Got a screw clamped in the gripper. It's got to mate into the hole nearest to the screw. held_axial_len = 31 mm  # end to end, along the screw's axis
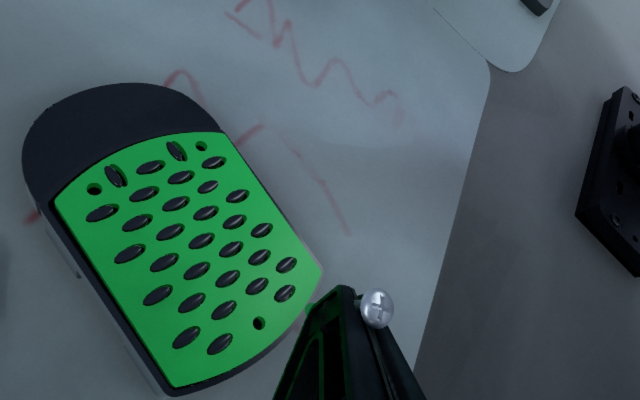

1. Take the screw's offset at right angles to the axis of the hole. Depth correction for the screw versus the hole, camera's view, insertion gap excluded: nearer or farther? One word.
nearer
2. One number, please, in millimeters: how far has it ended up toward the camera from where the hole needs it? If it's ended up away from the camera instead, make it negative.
-1.6 mm
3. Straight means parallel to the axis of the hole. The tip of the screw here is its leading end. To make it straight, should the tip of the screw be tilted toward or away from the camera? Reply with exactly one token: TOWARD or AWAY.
TOWARD
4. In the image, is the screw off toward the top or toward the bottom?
Bottom
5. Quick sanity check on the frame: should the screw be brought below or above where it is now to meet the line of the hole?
Above
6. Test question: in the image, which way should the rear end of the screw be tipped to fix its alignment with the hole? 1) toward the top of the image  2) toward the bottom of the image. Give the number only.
1
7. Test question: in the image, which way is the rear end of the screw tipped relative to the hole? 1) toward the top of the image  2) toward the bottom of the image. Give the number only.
2
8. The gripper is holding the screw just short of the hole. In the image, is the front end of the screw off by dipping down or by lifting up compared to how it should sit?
up
